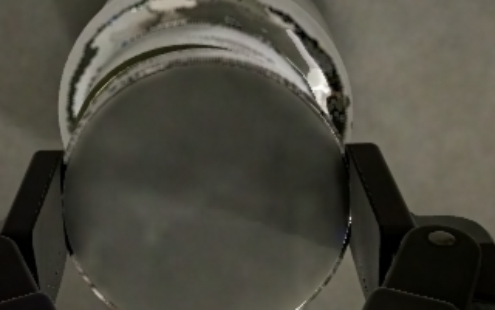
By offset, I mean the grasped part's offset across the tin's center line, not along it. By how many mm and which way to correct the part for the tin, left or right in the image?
3 mm left

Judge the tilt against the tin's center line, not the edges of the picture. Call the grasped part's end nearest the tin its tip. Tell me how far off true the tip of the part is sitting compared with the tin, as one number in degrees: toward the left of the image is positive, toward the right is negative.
3°

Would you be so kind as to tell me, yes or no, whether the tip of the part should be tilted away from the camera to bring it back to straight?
No
